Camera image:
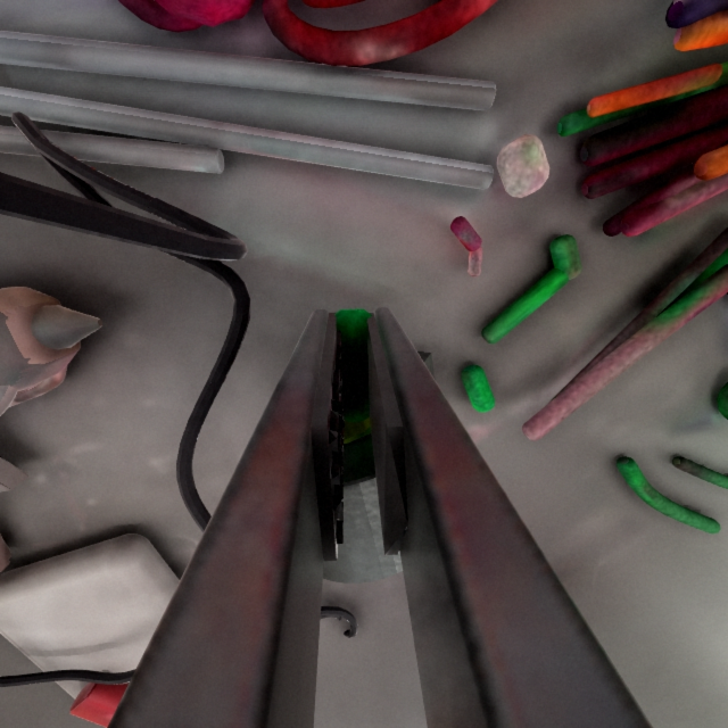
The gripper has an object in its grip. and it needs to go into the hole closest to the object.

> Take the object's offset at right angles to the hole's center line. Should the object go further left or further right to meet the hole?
left

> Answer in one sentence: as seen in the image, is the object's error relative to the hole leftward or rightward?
Its error is rightward.

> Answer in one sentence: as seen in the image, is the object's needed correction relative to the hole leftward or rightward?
Its needed correction is leftward.

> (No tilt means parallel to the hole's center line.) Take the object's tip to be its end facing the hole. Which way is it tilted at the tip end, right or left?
left

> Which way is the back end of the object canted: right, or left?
It's canted right.

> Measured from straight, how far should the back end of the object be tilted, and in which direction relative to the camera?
7°, toward the camera

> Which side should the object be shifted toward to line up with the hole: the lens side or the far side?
the far side

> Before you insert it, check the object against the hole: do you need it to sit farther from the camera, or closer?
Farther
